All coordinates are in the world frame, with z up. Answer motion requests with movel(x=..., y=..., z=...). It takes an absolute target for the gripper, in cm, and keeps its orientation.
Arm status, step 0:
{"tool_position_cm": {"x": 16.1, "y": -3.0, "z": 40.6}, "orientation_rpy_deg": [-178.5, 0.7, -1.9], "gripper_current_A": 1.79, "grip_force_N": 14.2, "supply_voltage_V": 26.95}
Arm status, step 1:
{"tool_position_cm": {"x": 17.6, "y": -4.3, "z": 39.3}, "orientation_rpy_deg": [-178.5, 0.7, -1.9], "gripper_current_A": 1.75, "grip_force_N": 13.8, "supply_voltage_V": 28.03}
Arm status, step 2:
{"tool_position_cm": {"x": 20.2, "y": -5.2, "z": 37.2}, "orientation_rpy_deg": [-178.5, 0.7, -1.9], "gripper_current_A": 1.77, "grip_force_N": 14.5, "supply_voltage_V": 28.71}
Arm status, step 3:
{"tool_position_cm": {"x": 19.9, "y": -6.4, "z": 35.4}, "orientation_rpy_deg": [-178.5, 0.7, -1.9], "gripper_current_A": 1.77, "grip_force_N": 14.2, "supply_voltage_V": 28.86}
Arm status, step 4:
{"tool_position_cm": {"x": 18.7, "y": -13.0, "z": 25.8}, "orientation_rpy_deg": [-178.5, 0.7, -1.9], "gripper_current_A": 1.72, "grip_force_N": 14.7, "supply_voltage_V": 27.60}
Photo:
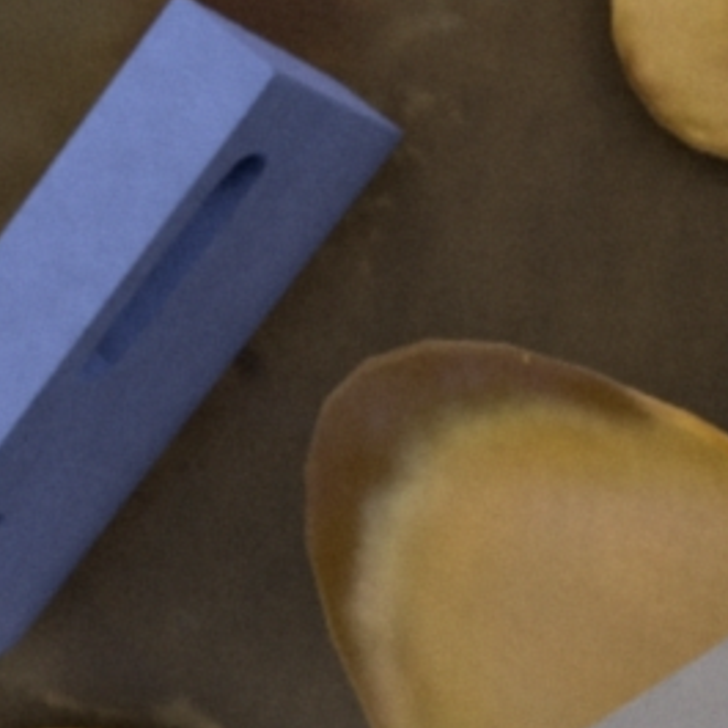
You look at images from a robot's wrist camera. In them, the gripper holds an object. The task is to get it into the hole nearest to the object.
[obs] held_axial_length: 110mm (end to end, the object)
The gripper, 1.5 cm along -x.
movel(x=17.2, y=-13.0, z=25.8)
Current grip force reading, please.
14.7 N
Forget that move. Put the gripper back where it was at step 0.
movel(x=16.1, y=-3.0, z=40.6)
